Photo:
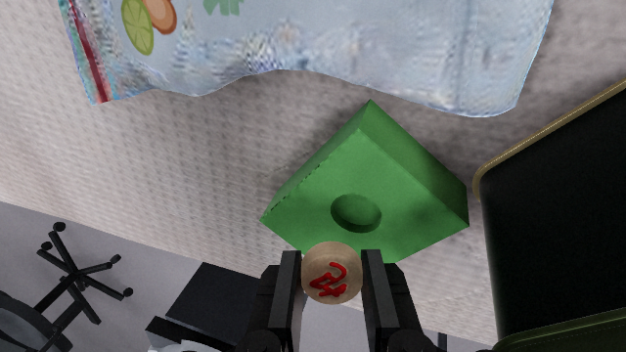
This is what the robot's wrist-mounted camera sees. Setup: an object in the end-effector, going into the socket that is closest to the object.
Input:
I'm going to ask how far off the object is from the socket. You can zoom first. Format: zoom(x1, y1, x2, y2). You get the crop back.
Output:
zoom(230, 130, 420, 320)
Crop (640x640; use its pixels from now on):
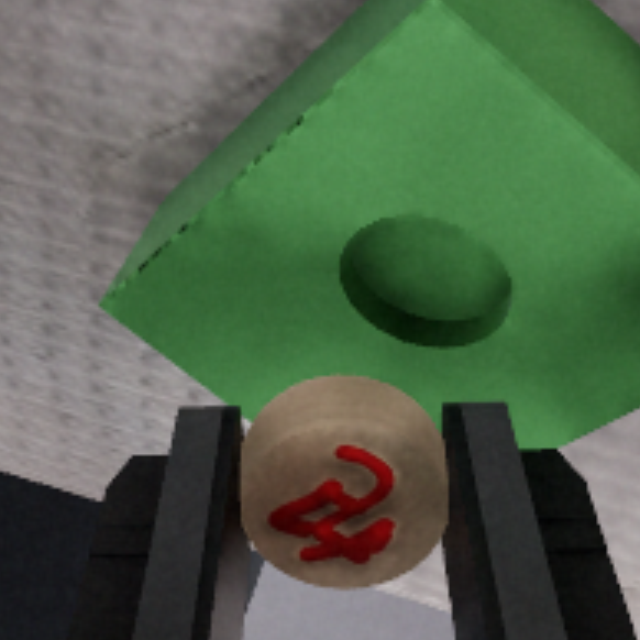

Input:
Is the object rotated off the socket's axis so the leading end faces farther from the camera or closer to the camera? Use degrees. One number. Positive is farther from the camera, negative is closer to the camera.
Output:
+18

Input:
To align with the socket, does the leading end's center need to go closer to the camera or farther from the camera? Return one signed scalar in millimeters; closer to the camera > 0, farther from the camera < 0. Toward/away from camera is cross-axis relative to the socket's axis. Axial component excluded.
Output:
-5

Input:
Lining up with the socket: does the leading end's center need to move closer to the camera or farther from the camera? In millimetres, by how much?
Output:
5 mm farther

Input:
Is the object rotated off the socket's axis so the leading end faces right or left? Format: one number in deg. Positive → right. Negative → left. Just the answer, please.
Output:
-12

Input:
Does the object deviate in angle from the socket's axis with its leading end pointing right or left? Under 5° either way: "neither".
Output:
Left

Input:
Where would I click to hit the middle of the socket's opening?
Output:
(423, 284)

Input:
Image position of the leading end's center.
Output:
(342, 454)

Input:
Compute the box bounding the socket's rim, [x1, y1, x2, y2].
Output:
[339, 215, 512, 347]

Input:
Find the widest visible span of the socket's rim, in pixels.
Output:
177

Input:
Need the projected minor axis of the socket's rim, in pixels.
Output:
126

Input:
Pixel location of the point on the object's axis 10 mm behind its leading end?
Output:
(344, 511)

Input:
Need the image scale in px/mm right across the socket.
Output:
6.9

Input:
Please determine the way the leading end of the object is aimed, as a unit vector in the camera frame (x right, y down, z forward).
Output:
[0.04, -0.38, 0.93]

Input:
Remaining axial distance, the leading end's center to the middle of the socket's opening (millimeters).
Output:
37 mm

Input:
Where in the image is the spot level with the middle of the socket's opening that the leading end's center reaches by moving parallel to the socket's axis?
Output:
(409, 251)
